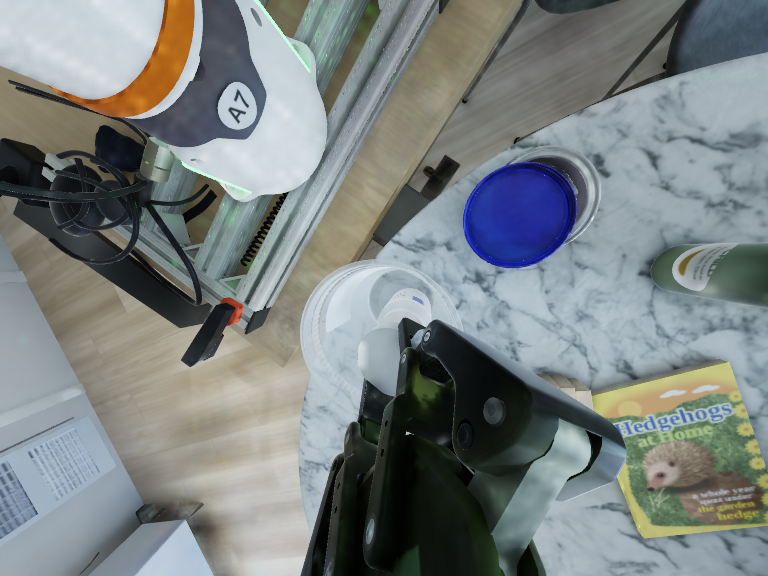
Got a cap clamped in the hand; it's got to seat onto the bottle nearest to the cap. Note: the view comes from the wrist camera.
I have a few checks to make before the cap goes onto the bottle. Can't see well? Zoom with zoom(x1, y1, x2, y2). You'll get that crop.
zoom(340, 280, 470, 410)
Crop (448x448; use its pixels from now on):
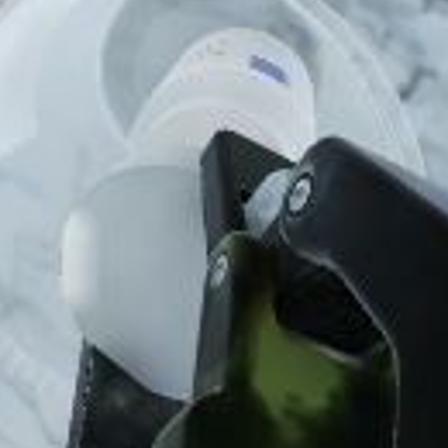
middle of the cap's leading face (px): (191, 256)
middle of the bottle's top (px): (211, 187)
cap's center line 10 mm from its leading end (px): (175, 279)
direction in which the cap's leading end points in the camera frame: [0.36, -0.17, 0.92]
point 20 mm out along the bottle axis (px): (200, 219)
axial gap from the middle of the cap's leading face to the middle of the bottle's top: 3.69 cm
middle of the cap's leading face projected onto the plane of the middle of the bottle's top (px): (212, 191)

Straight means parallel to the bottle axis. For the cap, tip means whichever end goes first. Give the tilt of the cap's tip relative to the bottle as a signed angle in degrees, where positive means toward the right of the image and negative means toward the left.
+9°

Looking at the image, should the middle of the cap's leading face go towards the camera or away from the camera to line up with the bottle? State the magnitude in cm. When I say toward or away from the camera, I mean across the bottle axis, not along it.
0.06 cm towards
